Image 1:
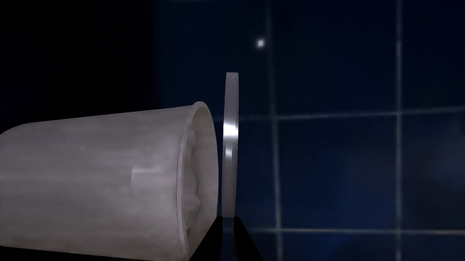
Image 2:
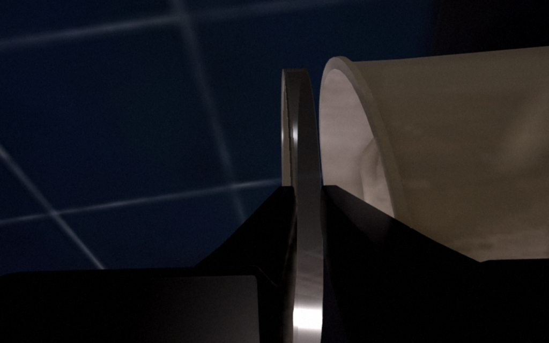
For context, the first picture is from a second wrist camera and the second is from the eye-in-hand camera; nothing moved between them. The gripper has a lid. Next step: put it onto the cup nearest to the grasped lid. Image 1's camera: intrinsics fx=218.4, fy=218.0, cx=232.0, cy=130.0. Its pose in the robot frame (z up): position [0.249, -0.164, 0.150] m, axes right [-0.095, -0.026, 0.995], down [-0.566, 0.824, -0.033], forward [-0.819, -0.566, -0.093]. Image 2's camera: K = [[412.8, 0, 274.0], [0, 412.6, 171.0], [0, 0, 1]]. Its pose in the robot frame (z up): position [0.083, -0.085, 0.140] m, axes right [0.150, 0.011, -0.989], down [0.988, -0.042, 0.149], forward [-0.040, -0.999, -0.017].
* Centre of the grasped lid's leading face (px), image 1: (224, 143)
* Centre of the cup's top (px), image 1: (206, 178)
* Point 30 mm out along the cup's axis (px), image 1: (247, 178)
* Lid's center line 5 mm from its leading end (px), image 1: (230, 143)
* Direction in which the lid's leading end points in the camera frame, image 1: [-1.00, -0.03, -0.01]
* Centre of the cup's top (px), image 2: (351, 228)
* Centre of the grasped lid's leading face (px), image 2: (306, 210)
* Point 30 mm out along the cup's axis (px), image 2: (262, 241)
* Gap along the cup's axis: 11.5 mm
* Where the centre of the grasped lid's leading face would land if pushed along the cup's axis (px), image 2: (333, 205)
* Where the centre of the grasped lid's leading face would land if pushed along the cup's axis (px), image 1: (211, 143)
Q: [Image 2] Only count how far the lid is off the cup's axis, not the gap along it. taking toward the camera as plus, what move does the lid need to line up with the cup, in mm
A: +32.6 mm
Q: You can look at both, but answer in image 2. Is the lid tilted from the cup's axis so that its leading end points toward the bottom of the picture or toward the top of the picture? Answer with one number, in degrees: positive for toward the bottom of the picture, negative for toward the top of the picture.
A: 7.1
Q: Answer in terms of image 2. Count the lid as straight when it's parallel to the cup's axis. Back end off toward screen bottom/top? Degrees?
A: Toward screen top, 7.1°
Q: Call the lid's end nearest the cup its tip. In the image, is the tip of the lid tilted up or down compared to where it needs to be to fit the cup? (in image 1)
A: up
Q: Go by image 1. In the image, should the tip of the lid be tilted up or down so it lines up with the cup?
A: down
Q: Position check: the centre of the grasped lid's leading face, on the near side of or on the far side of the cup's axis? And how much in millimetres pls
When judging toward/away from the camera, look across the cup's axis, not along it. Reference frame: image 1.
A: Far side, 20.6 mm
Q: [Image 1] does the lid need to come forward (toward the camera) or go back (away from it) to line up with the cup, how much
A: forward, 20.6 mm
